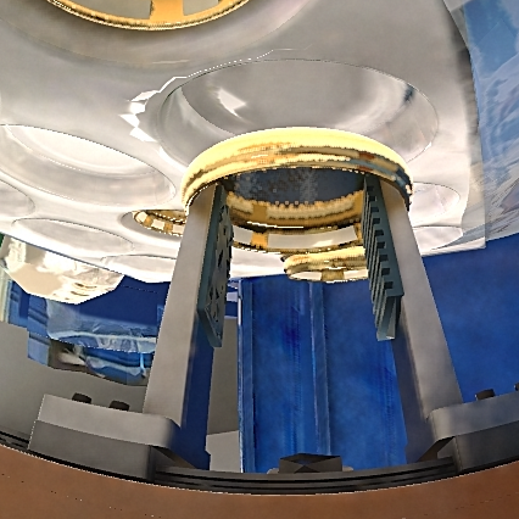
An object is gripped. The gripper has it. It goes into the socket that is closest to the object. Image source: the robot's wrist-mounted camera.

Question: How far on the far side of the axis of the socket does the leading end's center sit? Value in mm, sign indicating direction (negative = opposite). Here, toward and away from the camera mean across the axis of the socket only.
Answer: +4
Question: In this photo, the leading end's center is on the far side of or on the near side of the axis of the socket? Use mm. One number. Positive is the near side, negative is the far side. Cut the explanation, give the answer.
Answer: -4
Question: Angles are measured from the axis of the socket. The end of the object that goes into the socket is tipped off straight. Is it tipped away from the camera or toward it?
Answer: away
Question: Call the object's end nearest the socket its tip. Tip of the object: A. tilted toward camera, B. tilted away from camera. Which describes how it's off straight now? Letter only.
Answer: B
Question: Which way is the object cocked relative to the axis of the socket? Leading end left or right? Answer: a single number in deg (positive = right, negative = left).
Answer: 0
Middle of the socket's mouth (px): (297,143)
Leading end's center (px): (296,186)
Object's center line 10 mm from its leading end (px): (298,216)
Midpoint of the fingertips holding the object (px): (297,208)
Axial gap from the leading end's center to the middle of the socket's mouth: 12 mm
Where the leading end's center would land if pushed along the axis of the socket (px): (295,148)
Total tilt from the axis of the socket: 8°
